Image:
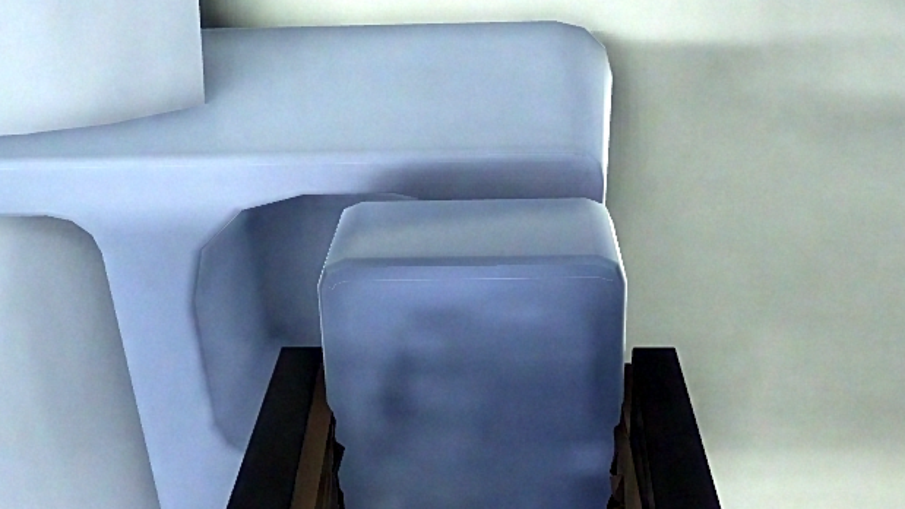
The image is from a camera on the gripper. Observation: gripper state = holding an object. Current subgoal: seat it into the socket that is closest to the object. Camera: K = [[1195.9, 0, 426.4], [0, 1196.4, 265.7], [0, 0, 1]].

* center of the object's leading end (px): (477, 336)
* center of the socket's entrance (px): (362, 356)
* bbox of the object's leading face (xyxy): [338, 192, 611, 465]
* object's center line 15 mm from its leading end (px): (474, 408)
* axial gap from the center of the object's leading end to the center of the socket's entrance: 0.0088 m
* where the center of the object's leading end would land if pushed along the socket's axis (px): (476, 288)
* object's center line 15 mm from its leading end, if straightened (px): (477, 433)
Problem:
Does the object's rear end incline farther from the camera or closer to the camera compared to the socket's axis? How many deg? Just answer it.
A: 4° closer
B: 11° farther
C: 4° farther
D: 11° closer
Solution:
D
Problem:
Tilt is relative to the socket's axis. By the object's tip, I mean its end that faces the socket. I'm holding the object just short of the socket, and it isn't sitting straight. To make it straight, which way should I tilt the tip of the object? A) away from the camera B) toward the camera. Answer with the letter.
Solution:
B
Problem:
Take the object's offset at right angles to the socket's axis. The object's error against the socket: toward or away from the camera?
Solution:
Toward
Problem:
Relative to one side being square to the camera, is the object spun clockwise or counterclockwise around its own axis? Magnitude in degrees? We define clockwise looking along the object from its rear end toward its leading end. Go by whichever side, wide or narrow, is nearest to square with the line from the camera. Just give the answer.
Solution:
counterclockwise, 3°
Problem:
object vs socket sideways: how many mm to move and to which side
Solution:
12.6 mm, left
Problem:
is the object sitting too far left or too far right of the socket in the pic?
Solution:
too far right
